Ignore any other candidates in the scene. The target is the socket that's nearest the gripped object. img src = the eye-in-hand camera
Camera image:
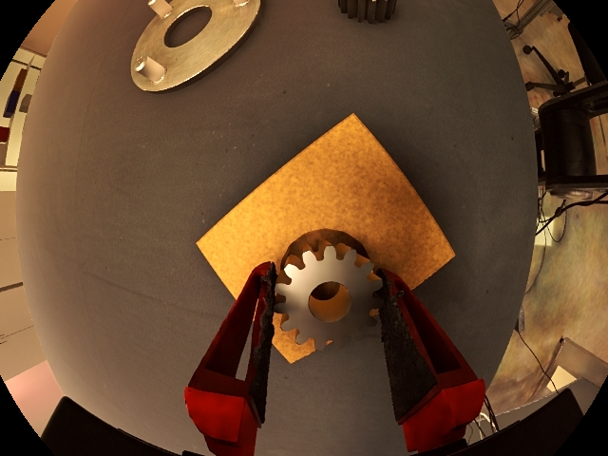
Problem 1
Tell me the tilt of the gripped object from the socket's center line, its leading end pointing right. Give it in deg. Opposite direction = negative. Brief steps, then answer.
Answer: Leading end at (323,284)
20 mm back along its center line: (328,298)
If it were straight, that would be at (319,301)
The difference has a component of 7.7 px right
At about 2.59 px/mm, that's 7.7 / 2.59 = 3.0 mm
Its rear end leans asin(3.0 / 20) = 9° that way, so its leading end points left
=> -9
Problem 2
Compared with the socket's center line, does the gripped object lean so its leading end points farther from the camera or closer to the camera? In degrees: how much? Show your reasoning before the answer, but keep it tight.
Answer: Leading end at (323,284)
20 mm back along its center line: (328,298)
If it were straight, that would be at (319,301)
The difference has a component of 4.5 px closer to the camera
At about 2.37 px/mm, that's 4.5 / 2.37 = 1.9 mm
Its rear end leans asin(1.9 / 20) = 5° that way, so its leading end points farther from the camera
=> 5° farther
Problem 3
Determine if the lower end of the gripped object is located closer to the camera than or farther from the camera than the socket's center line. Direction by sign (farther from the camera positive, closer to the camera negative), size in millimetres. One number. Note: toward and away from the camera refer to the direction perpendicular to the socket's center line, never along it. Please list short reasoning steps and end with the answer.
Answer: Leading end at (323,284), socket at (326,275)
Gap along the axis ≈ 4.3 mm
Pushed straight in, it lands at (324,282)
Its miss has a component of 6.4 px farther from the camera
Scale that way ≈ 1.96 px/mm
Offset = 6.4 / 1.96 = 3.3 mm
=> 3.3
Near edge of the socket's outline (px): (335,229)
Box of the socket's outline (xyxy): [279, 228, 372, 317]
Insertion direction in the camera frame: [0.15, -0.08, 0.98]
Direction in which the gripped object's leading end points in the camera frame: [-0.01, -0.02, 1.00]
